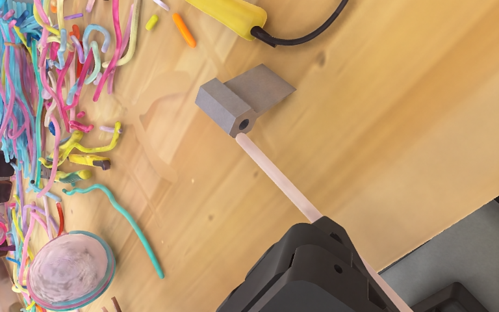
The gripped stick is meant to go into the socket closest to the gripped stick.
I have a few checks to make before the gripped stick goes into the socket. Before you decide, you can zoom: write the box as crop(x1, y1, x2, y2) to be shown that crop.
crop(180, 80, 280, 180)
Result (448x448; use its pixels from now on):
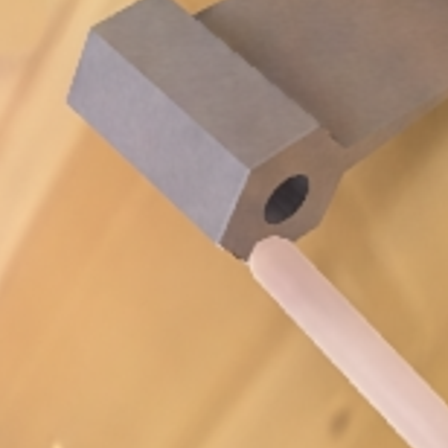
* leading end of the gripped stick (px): x=260, y=246
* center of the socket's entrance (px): x=286, y=199
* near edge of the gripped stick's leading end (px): x=252, y=239
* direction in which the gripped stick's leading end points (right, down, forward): [-0.62, -0.67, 0.41]
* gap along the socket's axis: 4 mm
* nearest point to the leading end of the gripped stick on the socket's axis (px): x=304, y=215
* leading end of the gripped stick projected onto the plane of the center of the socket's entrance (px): x=242, y=229
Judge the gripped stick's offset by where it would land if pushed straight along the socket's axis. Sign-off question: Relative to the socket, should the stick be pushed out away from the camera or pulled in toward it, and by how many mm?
Out away from the camera, 4 mm
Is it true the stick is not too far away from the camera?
Yes
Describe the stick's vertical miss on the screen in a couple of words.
Too far down
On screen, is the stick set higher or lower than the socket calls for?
lower
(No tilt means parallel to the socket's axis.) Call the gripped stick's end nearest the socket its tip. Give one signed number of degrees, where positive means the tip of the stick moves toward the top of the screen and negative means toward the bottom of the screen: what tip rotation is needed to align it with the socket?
-4
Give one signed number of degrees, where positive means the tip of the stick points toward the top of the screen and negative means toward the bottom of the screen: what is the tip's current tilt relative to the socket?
4
